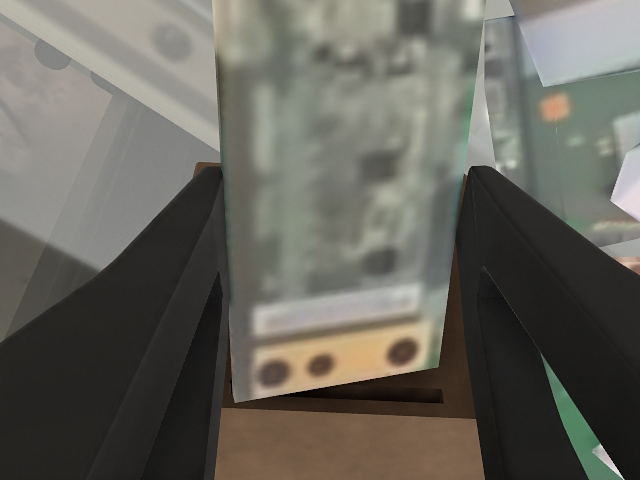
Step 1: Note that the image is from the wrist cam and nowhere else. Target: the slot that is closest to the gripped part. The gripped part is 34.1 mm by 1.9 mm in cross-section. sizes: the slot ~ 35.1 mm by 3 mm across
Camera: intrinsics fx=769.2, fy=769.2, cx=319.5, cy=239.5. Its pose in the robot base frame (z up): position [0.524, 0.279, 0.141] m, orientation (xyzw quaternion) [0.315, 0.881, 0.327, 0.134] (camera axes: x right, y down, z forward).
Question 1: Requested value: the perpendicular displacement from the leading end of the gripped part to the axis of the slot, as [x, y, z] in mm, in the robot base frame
[0.2, -0.1, 0.0]

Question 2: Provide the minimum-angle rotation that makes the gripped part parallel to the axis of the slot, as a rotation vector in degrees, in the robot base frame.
[-7, 7, -1]

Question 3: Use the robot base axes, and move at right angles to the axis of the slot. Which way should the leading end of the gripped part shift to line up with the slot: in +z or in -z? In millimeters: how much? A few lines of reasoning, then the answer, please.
Move right ≈ -0.2 mm, along [-0.74, 0.67, 0.05]
Move away from the camera ≈ 0.0 mm, along [-0.04, 0.03, -1.00]
z: -0.2 × 0.05 + 0.0 × -1.0 = 0.0 mm
Answer: 0.0 mm

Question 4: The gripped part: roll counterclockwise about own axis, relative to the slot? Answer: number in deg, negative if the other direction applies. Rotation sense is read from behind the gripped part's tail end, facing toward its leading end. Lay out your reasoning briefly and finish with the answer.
Across its leading end, its midline runs from [233, 398] to [436, 364]
Matched to the slot, that would run from [233, 377] to [443, 384]
So it's rolled about 17° counterclockwise
Answer: 17

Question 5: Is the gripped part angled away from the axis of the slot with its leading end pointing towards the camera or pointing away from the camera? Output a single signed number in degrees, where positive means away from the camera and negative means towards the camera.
-10

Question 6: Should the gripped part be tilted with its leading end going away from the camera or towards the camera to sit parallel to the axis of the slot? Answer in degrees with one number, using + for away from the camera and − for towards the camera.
10

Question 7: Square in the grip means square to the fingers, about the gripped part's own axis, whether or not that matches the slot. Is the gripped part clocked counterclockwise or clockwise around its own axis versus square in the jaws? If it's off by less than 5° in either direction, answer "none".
counterclockwise

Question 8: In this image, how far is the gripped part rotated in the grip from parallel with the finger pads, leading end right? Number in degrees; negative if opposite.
0
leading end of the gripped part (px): [338, 380]
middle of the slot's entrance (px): [336, 391]
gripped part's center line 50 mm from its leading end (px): [350, 84]
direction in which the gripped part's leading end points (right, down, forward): [-0.02, 0.85, 0.52]
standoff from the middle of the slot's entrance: 2.8 mm
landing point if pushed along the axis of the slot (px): [337, 391]
